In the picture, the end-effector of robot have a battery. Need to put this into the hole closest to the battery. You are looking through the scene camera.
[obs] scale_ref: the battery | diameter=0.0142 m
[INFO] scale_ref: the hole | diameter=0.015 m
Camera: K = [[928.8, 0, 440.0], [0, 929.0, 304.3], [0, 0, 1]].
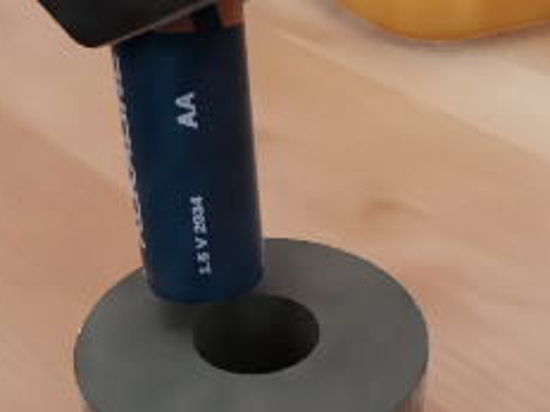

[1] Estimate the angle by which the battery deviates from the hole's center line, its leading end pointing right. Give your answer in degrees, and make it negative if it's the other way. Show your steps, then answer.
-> Leading end at [206, 280]
20 mm back along its center line: [187, 117]
If it were straight, that would be at [192, 131]
The difference has a component of 4.4 px left
At about 9.44 px/mm, that's 4.4 / 9.44 = 0.5 mm
Its back end leans asin(0.5 / 20) = 1° that way, so its leading end points right
=> 1
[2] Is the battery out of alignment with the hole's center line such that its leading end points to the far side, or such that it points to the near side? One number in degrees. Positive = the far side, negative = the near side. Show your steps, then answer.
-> Leading end at [206, 280]
20 mm back along its center line: [187, 117]
If it were straight, that would be at [192, 131]
The difference has a component of 18.2 px to the far side
At about 4.24 px/mm, that's 18.2 / 4.24 = 4.3 mm
Its back end leans asin(4.3 / 20) = 12° that way, so its leading end points to the near side
=> -12
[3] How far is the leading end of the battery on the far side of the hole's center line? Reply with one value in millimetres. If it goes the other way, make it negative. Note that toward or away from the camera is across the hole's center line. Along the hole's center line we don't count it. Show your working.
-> Leading end at [206, 280], hole at [256, 332]
Gap along the axis ≈ 3.5 mm
Pushed straight in, it lands at [209, 303]
Its miss has a component of 32.0 px to the far side
Scale that way ≈ 5.15 px/mm
Offset = 32.0 / 5.15 = 6.2 mm
=> 6.2
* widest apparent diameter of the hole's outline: 128 px
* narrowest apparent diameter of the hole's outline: 80 px
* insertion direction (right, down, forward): [-0.08, 0.79, 0.61]
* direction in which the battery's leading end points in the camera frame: [0.00, 0.90, 0.44]
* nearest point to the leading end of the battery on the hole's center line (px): [255, 309]
